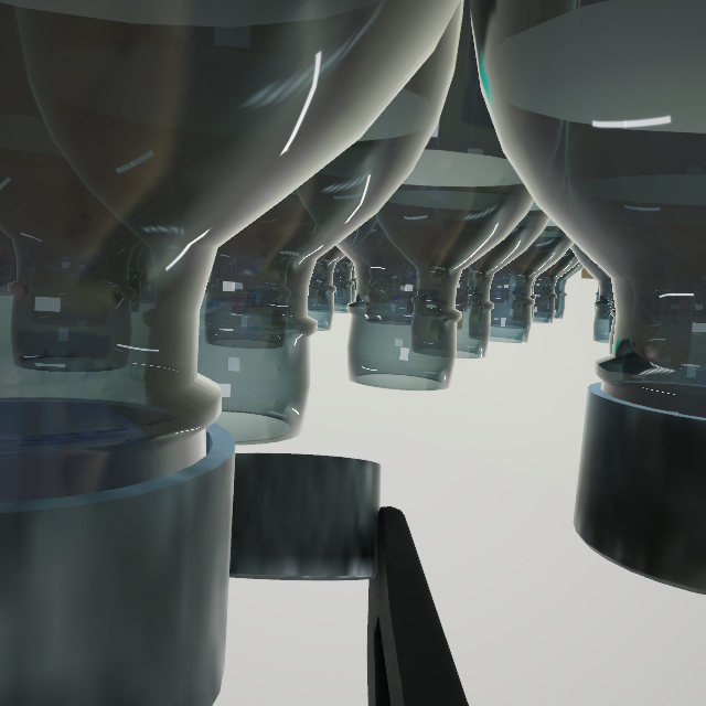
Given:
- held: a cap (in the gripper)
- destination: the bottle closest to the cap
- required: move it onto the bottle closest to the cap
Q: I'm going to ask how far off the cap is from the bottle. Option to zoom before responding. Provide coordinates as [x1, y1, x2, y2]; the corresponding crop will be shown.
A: [0, 276, 430, 706]
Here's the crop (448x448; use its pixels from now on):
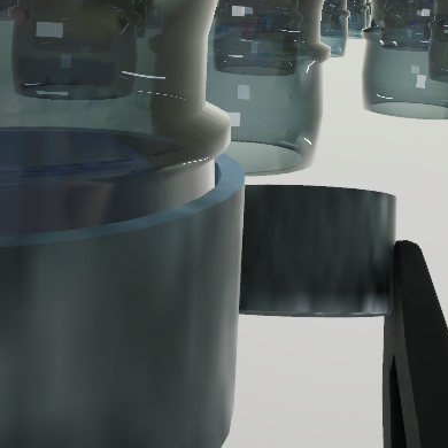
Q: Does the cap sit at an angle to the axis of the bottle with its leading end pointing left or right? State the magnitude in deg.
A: Right, 1 deg
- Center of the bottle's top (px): (235, 155)
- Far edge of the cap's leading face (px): (300, 202)
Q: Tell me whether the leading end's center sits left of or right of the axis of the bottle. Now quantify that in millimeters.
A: Right, 10.7 mm
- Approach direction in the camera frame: [0.07, -0.99, -0.12]
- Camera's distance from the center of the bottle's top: 11.5 cm
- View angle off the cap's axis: 85 deg
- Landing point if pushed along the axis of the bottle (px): (307, 159)
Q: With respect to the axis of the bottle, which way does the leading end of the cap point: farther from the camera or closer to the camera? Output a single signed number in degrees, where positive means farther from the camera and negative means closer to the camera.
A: 21
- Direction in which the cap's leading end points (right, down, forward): [0.03, -0.97, 0.24]
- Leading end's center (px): (305, 194)
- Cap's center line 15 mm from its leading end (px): (299, 297)
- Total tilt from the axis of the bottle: 21 deg
